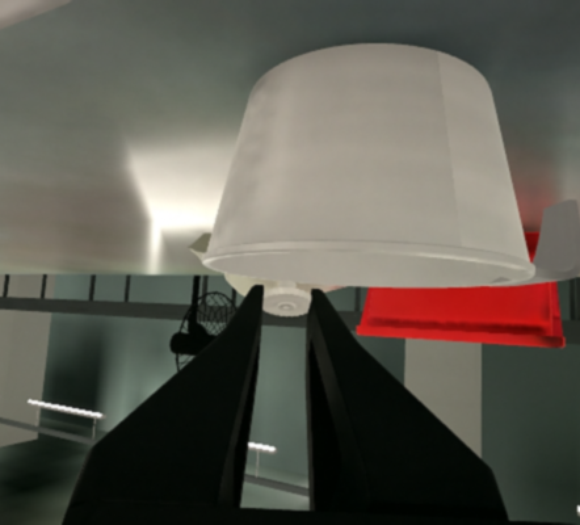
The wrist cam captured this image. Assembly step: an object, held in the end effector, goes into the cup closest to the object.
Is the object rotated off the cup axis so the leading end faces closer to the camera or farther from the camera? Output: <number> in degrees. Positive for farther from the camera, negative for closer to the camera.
23

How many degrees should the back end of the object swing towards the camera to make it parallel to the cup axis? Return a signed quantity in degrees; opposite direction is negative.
-23
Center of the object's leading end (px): (287, 284)
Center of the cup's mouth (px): (359, 274)
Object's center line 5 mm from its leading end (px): (286, 299)
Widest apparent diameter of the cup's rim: 314 px
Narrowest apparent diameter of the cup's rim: 33 px
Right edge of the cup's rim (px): (511, 281)
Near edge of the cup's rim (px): (376, 253)
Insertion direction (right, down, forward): [0.05, -0.99, 0.12]
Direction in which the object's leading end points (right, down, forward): [0.04, -0.86, 0.50]
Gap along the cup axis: 0.40 cm
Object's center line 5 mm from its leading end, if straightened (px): (286, 301)
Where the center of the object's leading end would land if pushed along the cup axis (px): (287, 271)
